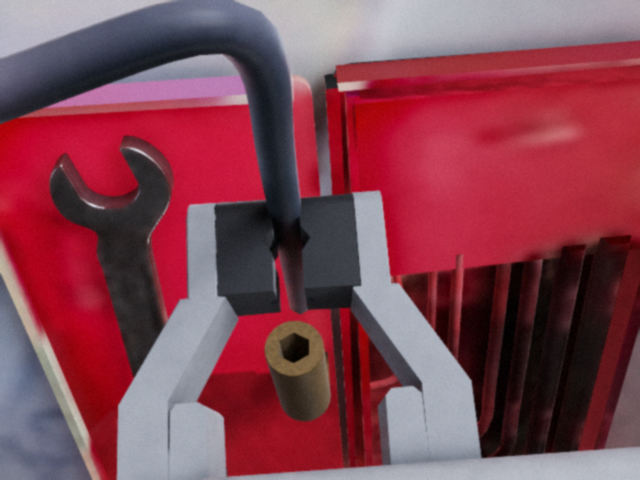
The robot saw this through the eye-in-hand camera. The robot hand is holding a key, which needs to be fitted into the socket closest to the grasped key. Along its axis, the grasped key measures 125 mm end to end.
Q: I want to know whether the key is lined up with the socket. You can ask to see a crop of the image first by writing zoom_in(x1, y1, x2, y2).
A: zoom_in(210, 210, 390, 390)
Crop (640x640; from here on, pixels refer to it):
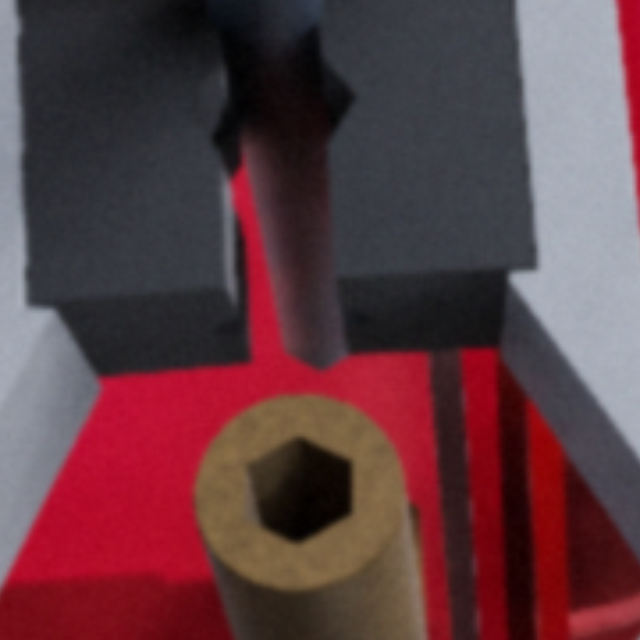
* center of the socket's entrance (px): (298, 489)
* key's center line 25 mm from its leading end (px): (303, 231)
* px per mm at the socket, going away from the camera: 11.4
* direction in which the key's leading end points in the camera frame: [0.02, 0.33, 0.94]
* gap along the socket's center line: 27.6 mm
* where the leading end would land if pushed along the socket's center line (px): (348, 477)
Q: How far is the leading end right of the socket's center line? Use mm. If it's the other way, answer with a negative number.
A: 4.2
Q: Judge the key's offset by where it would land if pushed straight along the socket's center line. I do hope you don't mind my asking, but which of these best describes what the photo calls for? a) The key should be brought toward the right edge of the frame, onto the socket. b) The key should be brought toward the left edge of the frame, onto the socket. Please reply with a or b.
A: b
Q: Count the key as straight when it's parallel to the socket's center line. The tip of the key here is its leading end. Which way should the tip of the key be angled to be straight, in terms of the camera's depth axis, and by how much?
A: Toward the camera, 11.3°
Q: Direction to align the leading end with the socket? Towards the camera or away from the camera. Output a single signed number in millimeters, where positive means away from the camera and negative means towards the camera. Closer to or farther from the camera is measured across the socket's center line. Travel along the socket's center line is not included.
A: -0.1
